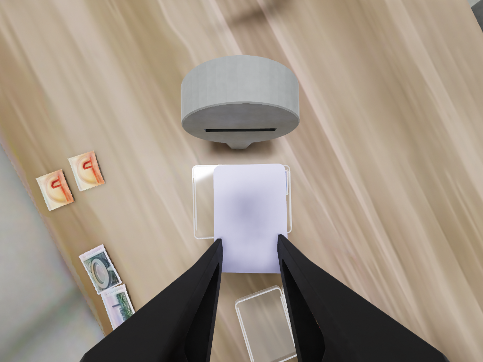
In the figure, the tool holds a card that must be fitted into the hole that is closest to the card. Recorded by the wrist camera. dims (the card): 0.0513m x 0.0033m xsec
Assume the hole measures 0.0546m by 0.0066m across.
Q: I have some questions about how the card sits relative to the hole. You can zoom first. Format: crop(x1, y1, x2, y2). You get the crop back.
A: crop(150, 80, 350, 280)
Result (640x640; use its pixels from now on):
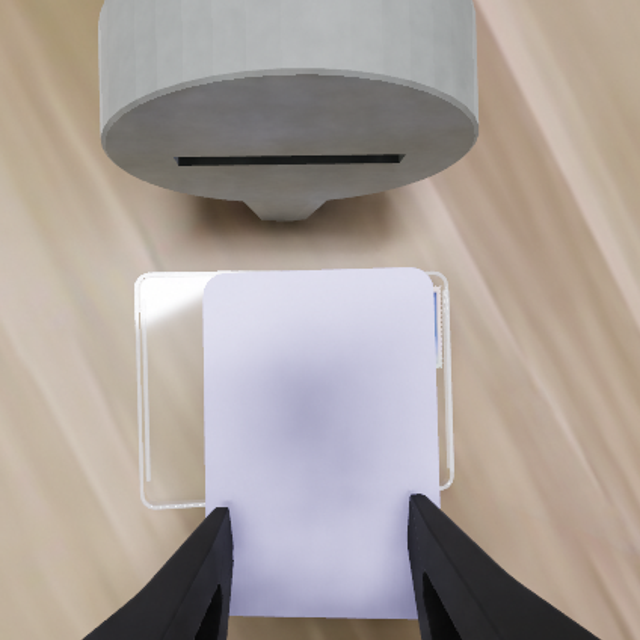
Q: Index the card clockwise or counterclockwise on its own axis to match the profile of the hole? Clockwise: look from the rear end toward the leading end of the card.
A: Clockwise
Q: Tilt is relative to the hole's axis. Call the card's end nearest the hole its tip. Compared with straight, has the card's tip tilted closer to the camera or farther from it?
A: Farther from the camera.
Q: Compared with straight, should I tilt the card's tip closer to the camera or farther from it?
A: Closer to the camera.
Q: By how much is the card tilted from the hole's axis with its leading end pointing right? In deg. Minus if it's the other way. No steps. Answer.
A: 0
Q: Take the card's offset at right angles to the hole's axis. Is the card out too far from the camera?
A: No
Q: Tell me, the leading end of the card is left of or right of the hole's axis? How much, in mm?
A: Right, 5.3 mm
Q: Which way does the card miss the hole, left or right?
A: right
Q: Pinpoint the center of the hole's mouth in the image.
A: (290, 160)
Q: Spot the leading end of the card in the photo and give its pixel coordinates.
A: (316, 271)
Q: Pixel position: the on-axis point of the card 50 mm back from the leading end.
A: (320, 494)
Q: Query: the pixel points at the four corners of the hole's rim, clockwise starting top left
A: (173, 157), (406, 154), (399, 163), (178, 166)
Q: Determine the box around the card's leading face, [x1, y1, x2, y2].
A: [209, 266, 425, 275]
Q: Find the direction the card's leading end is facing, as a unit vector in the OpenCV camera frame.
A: [-0.02, -1.00, 0.04]
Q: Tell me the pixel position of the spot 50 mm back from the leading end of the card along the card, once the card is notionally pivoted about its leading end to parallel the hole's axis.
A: (321, 492)
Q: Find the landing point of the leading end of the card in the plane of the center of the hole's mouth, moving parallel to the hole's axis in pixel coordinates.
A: (312, 149)
